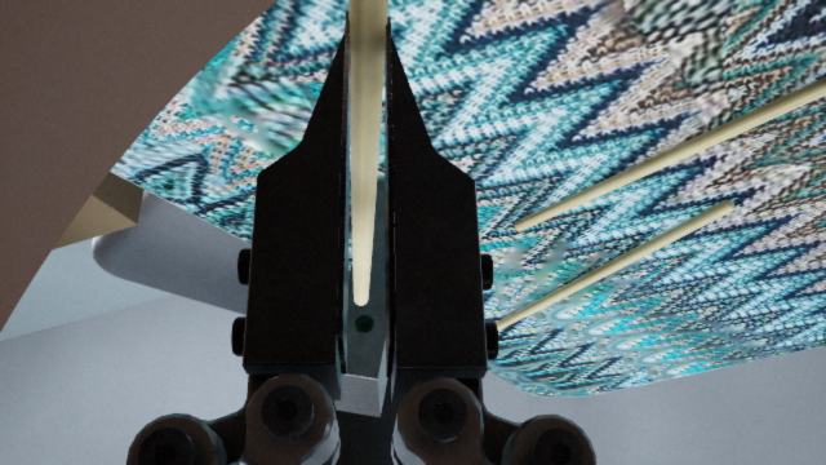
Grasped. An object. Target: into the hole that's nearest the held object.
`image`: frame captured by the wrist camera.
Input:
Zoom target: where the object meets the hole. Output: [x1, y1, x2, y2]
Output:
[290, 240, 420, 370]
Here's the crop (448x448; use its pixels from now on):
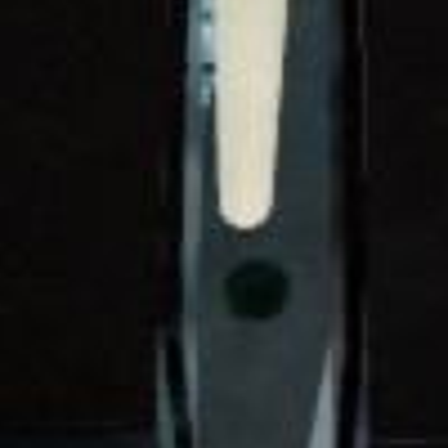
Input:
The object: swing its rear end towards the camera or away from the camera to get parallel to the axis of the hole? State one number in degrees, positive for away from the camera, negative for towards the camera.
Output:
12
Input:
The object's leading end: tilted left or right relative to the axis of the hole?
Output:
Left
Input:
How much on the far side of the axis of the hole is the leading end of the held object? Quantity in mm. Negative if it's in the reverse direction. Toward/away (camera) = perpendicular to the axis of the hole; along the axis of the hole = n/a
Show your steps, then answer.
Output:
Leading end at (245, 204), hole at (256, 289)
Gap along the axis ≈ 29.7 mm
Pushed straight in, it lands at (255, 305)
Its miss has a component of 15.0 px towards the camera
Scale that way ≈ 7.32 px/mm
Offset = 15.0 / 7.32 = 2.0 mm
Answer: -2.0
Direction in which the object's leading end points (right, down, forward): [-0.07, 0.33, 0.94]
